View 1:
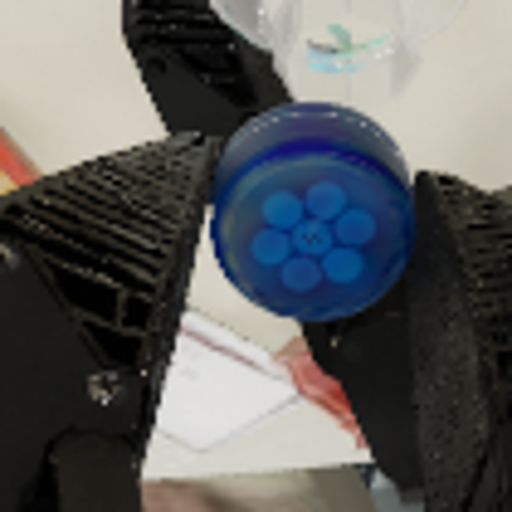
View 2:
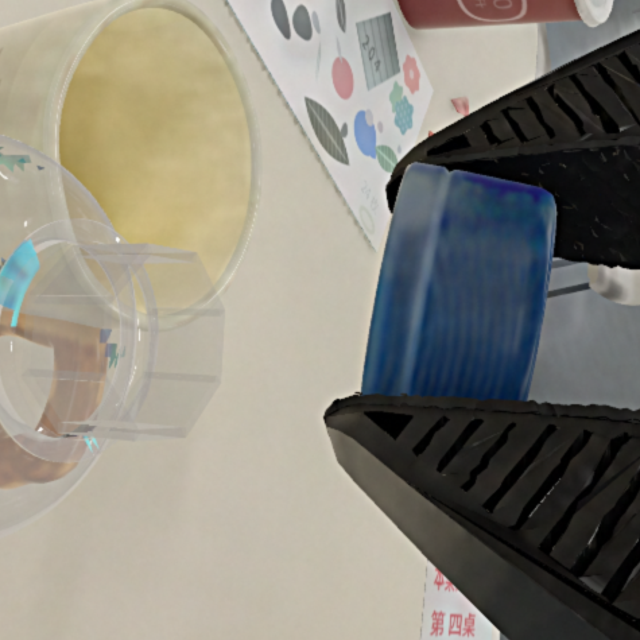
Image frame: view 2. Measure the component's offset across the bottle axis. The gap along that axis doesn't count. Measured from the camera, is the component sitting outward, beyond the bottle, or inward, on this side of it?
Outward

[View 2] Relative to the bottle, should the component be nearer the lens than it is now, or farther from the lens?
Nearer

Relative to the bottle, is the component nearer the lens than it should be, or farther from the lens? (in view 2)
Farther

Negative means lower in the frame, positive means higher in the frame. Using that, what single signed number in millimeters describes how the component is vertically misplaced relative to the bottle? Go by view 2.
+6 mm

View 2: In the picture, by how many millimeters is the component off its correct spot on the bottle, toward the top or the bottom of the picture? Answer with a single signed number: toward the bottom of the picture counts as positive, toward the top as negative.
-6 mm

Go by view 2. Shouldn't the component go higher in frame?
No

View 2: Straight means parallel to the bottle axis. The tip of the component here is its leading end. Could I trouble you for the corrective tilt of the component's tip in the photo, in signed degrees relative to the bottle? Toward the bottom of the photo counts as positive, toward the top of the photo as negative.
+9.9°

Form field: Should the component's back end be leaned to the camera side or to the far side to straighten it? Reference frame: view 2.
The back end should be leaned 22.9° to the camera side.

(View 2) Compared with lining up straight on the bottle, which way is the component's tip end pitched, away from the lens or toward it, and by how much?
Toward the lens, 22.9°

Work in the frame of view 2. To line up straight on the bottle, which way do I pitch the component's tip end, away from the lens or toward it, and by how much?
Away from the lens, 22.9°
